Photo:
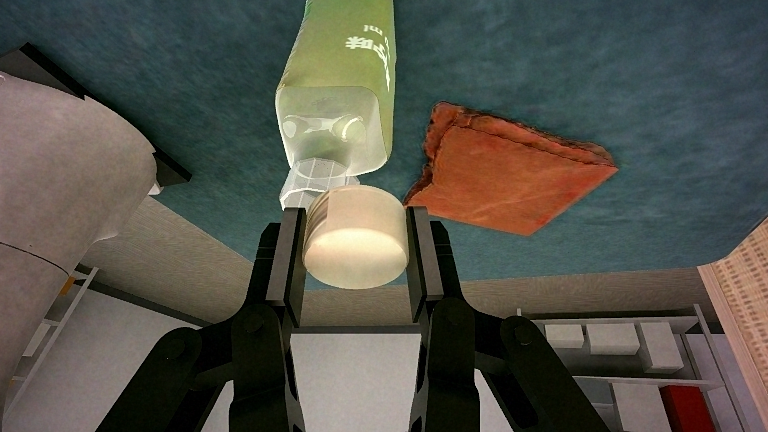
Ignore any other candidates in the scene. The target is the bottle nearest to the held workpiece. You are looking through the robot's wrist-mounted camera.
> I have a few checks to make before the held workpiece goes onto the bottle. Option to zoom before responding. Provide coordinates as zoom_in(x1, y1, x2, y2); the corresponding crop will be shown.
zoom_in(250, 50, 550, 350)
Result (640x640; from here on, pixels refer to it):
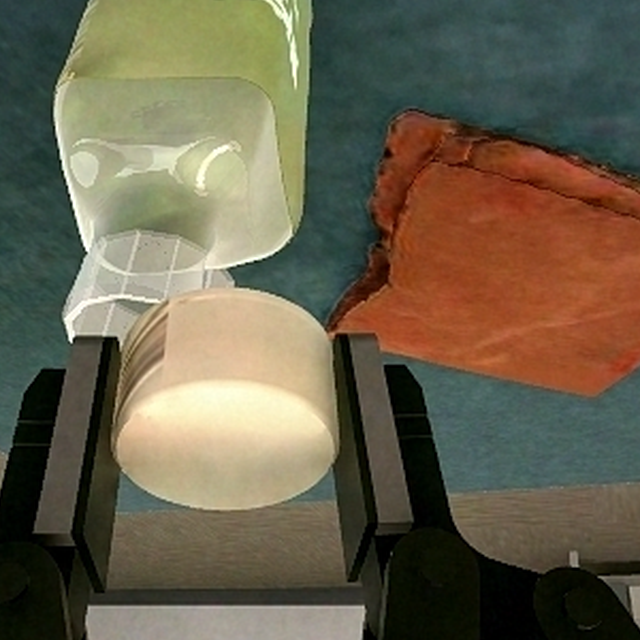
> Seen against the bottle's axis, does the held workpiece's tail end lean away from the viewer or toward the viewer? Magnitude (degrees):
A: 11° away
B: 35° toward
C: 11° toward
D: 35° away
C
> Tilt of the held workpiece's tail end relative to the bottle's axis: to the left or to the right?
Right
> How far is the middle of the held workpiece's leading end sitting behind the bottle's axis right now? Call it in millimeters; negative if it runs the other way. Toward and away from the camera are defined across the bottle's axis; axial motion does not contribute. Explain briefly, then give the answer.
Leading end at [228, 364], bottle at [145, 343]
Gap along the axis ≈ 10.1 mm
Pushed straight on, it lands at [236, 319]
Its miss has a component of 41.5 px toward the viewer
Scale that way ≈ 2.73 px/mm
Offset = 41.5 / 2.73 = 15.2 mm
Final answer: -15.2
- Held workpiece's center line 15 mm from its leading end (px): [227, 431]
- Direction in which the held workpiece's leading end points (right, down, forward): [-0.04, -0.75, 0.66]
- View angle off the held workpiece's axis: 49°
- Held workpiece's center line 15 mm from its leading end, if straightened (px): [216, 438]
